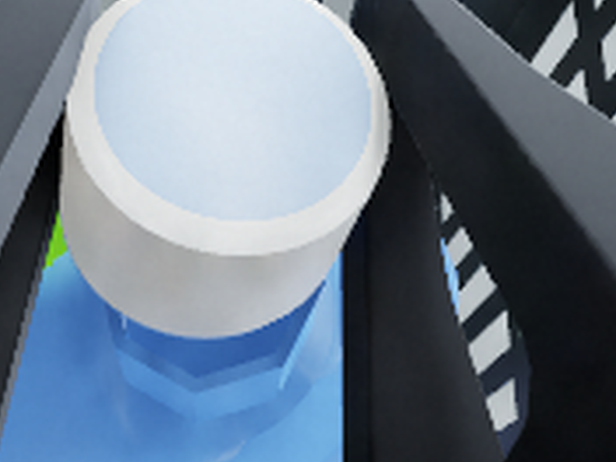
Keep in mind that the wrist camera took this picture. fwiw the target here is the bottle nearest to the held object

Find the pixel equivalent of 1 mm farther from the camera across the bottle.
9.6
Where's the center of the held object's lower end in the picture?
(202,199)
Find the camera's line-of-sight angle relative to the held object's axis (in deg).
27°
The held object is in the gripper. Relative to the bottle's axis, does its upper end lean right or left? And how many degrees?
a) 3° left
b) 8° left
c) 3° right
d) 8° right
d
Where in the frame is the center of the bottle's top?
(209,271)
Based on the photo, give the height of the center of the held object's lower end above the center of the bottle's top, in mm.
5 mm
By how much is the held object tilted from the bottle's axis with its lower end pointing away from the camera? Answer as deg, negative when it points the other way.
-8
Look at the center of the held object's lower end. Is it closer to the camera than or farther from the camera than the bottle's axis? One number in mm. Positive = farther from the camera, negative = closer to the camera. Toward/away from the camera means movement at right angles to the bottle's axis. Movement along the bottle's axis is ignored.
6
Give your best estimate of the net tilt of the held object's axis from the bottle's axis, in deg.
11°
